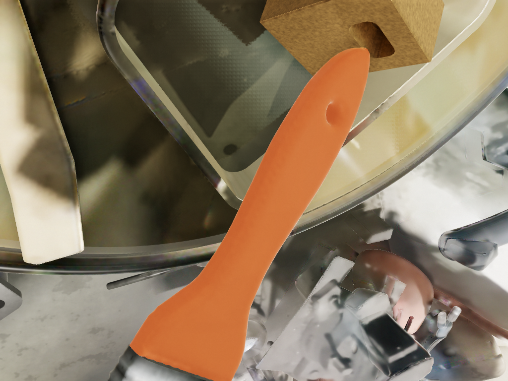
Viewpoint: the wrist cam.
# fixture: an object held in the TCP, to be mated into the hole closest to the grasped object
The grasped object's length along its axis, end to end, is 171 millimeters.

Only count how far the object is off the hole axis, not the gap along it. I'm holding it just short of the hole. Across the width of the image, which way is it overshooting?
To the left.

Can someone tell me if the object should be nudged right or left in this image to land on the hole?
It should be nudged right.

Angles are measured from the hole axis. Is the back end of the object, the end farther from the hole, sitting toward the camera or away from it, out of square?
Toward the camera

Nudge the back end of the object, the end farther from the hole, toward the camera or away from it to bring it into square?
Away from it

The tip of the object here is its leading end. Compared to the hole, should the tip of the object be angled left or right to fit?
Left.

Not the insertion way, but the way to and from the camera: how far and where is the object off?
2 mm too far from the camera

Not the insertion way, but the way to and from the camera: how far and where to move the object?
2 mm closer to the camera
